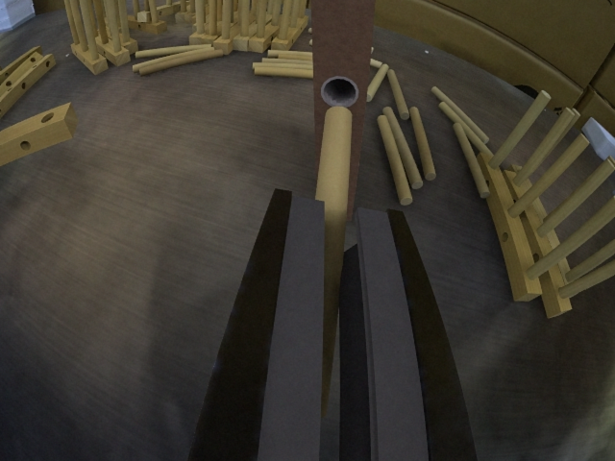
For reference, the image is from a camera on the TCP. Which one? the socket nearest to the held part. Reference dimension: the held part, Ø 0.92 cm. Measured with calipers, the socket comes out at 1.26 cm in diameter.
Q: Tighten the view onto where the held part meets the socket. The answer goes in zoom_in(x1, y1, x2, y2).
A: zoom_in(250, 50, 430, 230)
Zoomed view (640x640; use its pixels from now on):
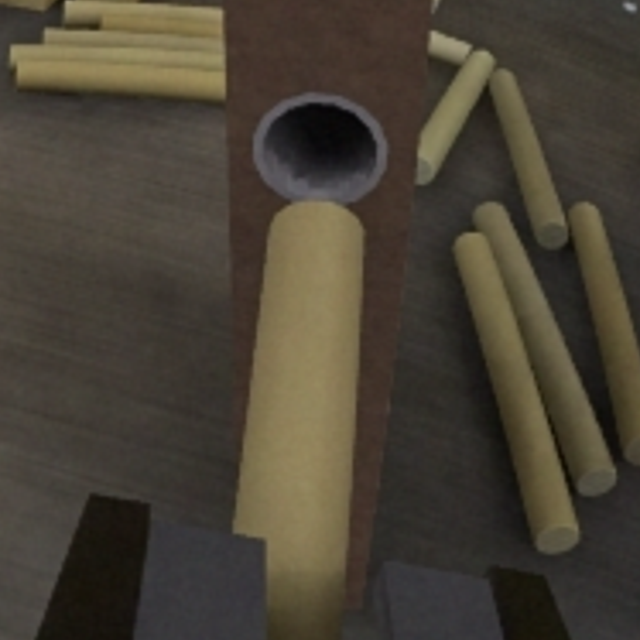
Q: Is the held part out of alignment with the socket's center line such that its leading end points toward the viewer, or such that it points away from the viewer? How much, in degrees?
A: Toward, 11°
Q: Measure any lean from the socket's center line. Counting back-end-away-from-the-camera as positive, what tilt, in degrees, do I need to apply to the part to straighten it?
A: -11 degrees
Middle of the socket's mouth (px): (319, 152)
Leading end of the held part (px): (317, 231)
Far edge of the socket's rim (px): (315, 199)
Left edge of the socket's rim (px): (261, 146)
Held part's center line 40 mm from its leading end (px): (285, 595)
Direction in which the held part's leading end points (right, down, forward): [0.12, -0.92, 0.38]
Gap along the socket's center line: 16.2 mm
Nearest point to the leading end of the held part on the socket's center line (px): (312, 231)
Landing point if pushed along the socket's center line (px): (324, 152)
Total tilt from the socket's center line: 11°
